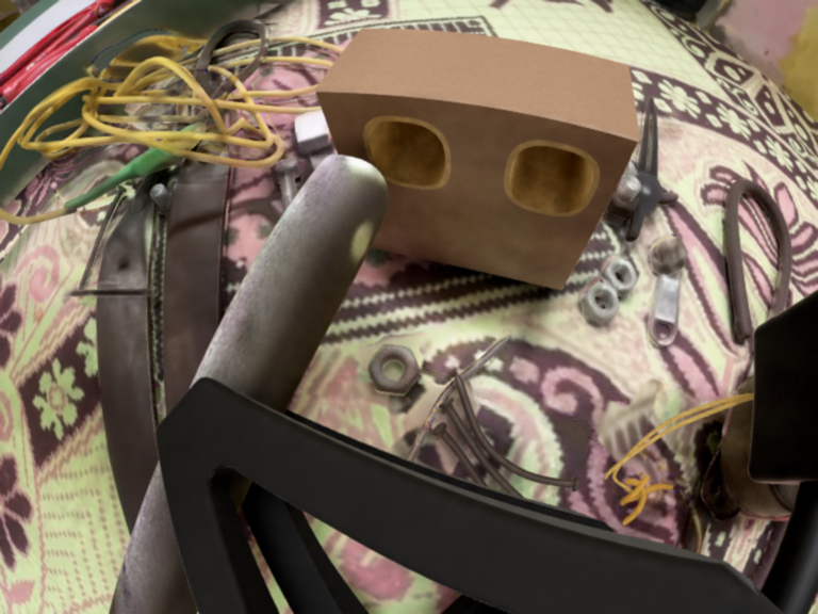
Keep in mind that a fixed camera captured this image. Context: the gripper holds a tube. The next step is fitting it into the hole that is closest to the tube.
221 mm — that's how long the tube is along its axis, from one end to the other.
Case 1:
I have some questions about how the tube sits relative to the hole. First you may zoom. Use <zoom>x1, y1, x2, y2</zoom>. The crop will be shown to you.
<zoom>140, 60, 540, 460</zoom>
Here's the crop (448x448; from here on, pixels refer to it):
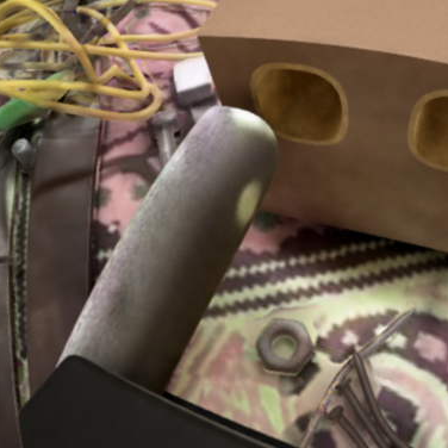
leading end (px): [245, 135]
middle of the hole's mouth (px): [299, 107]
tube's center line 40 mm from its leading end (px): [141, 321]
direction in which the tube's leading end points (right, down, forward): [0.40, -0.87, 0.31]
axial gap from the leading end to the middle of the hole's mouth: 9.3 mm
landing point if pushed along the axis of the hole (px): [261, 102]
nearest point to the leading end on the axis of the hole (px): [285, 141]
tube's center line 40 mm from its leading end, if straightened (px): [163, 330]
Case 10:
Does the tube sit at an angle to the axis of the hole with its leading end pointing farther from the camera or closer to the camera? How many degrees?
closer, 3°
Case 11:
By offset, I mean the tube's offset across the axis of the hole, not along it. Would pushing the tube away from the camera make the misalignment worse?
Yes
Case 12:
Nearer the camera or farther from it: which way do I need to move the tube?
Nearer the camera.
